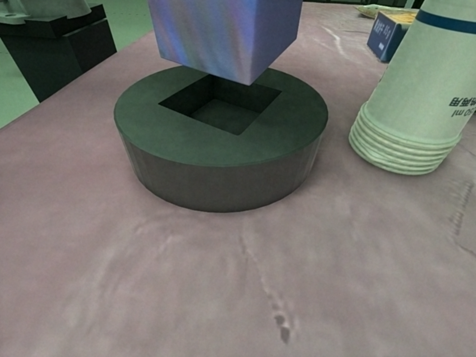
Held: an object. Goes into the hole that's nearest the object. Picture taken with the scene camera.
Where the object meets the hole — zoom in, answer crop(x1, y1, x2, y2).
crop(60, 0, 310, 250)
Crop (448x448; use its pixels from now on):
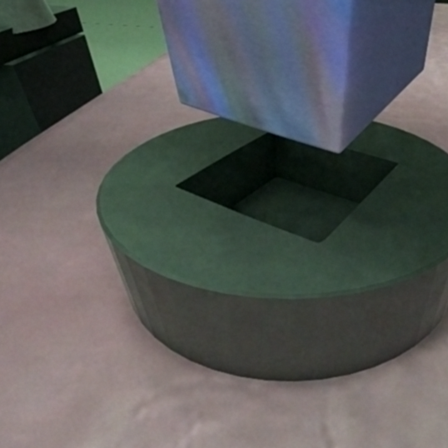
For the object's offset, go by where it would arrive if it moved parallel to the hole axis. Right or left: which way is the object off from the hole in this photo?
It's off to the right.
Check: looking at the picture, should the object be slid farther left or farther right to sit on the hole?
Farther left
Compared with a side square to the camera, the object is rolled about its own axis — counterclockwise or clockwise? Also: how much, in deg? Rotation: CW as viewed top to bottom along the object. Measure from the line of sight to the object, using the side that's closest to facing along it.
clockwise, 33 degrees
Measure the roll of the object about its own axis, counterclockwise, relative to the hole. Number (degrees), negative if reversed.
0
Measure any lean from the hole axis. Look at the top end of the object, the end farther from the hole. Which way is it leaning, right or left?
Left
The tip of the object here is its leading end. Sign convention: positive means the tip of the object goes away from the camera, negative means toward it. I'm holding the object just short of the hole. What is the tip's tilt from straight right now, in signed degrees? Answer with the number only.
6
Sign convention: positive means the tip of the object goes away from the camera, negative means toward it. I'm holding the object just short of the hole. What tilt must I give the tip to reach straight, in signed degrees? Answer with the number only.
-6
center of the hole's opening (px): (292, 174)
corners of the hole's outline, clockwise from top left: (167, 186), (274, 128), (404, 164), (319, 243)
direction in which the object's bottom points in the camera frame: [0.02, 0.63, 0.77]
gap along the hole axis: 0.035 m
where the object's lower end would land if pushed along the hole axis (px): (306, 175)
